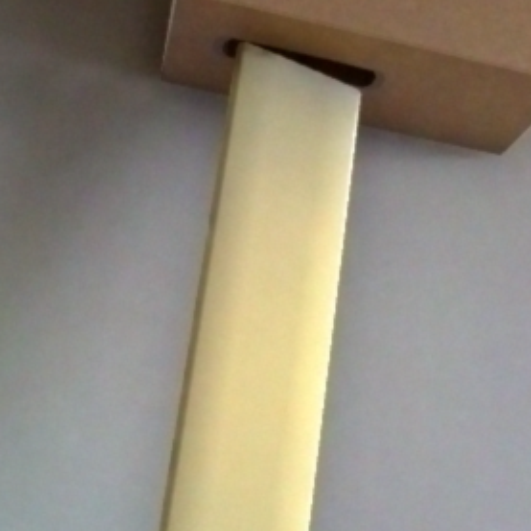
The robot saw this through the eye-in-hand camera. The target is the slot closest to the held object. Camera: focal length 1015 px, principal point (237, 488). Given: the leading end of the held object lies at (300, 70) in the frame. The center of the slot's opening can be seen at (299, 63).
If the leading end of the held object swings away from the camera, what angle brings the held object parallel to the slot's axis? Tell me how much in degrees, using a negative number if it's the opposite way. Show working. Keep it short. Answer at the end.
If it were straight, the held object would be seen about 61° from end-on
It's seen about 51° from end-on
Its tail end leans 61 - 51 = 10° toward the camera, so its leading end points away from the camera
Final answer: -10

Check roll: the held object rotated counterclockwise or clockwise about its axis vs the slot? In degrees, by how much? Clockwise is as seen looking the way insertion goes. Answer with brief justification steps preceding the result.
Across its leading end, its midline runs from (238, 44) to (359, 95)
Matched to the slot, that would run from (234, 53) to (365, 87)
So it's rolled about 12° clockwise
Final answer: Clockwise, 12 deg

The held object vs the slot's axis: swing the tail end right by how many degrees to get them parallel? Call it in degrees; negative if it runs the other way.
0
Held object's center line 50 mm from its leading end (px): (267, 306)
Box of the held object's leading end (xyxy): [239, 43, 358, 96]
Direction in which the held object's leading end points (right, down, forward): [0.13, -0.95, 0.28]
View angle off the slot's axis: 60 deg
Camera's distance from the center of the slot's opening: 21.3 cm
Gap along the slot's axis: 2.3 mm
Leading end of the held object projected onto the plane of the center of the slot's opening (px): (301, 59)
